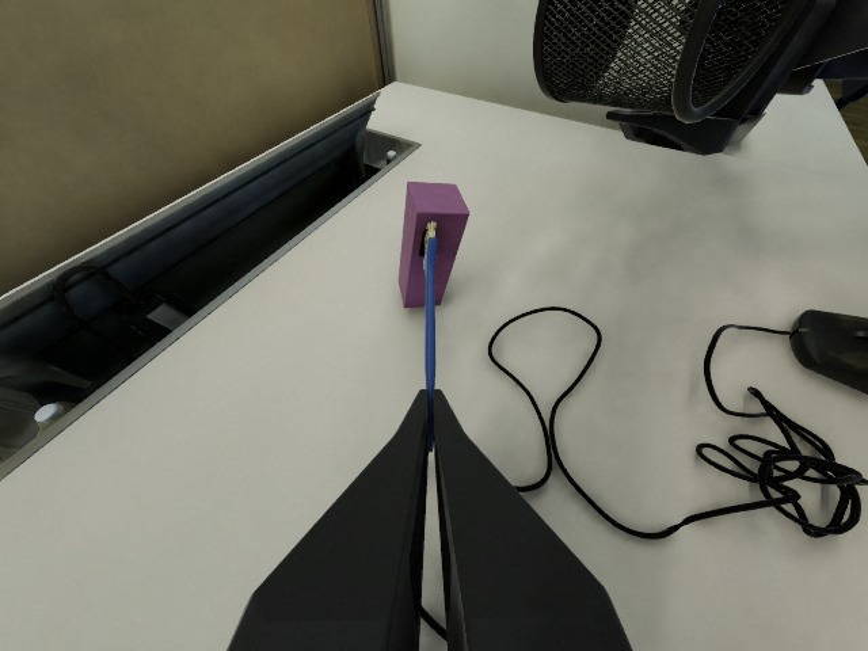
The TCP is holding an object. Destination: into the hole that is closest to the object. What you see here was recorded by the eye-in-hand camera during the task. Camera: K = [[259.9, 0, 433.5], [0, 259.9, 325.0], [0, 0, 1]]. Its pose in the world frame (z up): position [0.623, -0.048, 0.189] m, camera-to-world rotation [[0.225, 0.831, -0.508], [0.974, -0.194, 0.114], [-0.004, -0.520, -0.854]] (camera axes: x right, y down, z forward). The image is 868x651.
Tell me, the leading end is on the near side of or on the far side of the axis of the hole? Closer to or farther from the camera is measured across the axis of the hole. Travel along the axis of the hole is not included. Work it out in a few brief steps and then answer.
Leading end at (429, 232), hole at (426, 242)
Gap along the axis ≈ 1.3 mm
Pushed straight in, it lands at (429, 231)
Its miss has a component of 9.9 px to the near side
Scale that way ≈ 1.25 px/mm
Offset = 9.9 / 1.25 = 7.9 mm
Answer: near side

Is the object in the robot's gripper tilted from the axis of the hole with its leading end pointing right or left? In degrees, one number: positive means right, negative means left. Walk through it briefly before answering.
Leading end at (429, 232)
50 mm back along its center line: (429, 296)
If it were straight, that would be at (450, 295)
The difference has a component of 20.2 px left
At about 1.93 px/mm, that's 20.2 / 1.93 = 10.5 mm
Its back end leans asin(10.5 / 50) = 12° that way, so its leading end points right
Answer: 12

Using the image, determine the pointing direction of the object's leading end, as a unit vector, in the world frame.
[-0.98, 0.22, -0.01]

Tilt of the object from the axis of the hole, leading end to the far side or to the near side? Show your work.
Leading end at (429, 232)
50 mm back along its center line: (429, 296)
If it were straight, that would be at (450, 295)
The difference has a component of 3.5 px to the near side
At about 1.15 px/mm, that's 3.5 / 1.15 = 3.0 mm
Its back end leans asin(3.0 / 50) = 3° that way, so its leading end points to the far side
Answer: far side

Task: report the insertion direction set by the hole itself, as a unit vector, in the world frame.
[-1.00, 0.00, 0.00]
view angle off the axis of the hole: 42°
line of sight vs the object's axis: 38°
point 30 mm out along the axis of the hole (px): (437, 277)
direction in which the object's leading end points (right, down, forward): [-0.01, -0.85, 0.53]
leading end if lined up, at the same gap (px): (427, 244)
